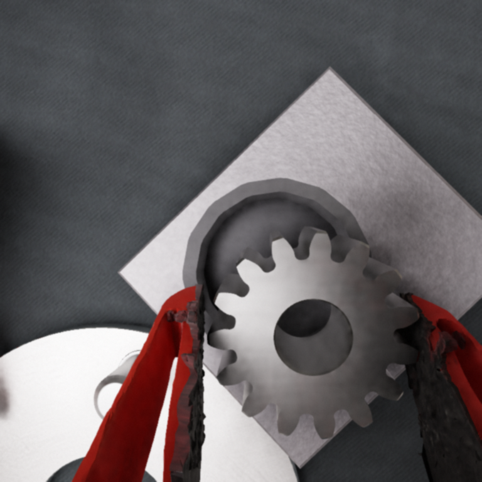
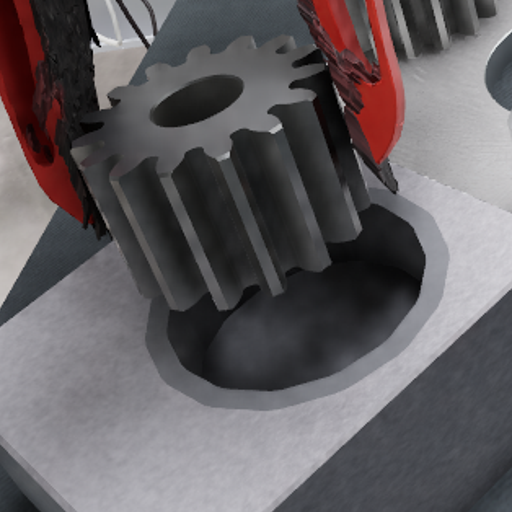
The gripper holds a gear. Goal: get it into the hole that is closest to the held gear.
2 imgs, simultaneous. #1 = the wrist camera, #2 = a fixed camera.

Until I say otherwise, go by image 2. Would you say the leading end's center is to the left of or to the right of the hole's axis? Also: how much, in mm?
left, 2.9 mm

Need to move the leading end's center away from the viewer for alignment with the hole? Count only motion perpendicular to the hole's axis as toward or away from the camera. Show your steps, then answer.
Leading end at (249, 231), hole at (293, 287)
Gap along the axis ≈ 6.3 mm
Pushed straight in, it lands at (261, 258)
Its miss has a component of 39.2 px away from the viewer
Scale that way ≈ 3.73 px/mm
Offset = 39.2 / 3.73 = 10.5 mm
So: no

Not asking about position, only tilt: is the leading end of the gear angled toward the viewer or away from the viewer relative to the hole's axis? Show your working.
If it were straight, the gear would be seen about 54° from end-on
It's seen about 59° from end-on
Its tail end leans 59 - 54 = 5° away from the viewer, so its leading end points toward the viewer
So: toward
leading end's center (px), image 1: (301, 308)
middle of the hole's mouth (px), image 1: (276, 272)
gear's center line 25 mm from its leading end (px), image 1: (312, 336)
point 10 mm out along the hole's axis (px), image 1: (277, 274)
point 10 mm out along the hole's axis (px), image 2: (274, 243)
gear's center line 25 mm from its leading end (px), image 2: (197, 103)
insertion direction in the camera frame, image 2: [0.29, 0.72, 0.63]
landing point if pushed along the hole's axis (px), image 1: (299, 305)

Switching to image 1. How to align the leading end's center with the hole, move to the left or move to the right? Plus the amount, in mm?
left, 6.2 mm

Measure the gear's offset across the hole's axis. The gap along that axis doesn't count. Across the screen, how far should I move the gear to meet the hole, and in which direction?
6.2 mm to the left

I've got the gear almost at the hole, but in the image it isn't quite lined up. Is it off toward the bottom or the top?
bottom

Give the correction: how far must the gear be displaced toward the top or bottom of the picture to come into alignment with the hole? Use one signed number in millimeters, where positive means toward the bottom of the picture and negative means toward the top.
-9.0 mm
